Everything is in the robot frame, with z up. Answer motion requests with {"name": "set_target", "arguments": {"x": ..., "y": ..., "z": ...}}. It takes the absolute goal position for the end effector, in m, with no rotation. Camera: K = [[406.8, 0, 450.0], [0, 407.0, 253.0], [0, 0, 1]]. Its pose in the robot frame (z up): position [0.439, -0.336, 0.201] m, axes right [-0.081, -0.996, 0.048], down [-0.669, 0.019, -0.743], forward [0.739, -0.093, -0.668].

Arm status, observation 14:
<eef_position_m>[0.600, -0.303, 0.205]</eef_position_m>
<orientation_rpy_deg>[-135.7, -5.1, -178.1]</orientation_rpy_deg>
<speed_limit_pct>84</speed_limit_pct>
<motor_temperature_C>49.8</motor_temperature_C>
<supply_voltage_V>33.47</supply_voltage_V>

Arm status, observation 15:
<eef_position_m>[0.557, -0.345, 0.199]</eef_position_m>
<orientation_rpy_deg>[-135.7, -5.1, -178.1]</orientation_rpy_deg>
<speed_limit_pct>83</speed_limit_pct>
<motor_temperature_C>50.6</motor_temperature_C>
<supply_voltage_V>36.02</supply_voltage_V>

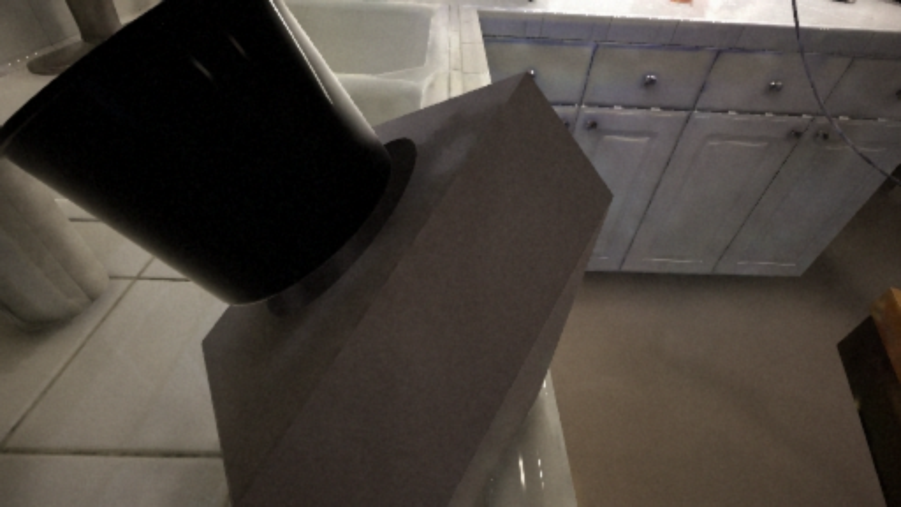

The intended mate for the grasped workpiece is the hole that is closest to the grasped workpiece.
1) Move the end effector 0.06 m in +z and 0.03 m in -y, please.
{"name": "set_target", "arguments": {"x": 0.557, "y": -0.375, "z": 0.259}}
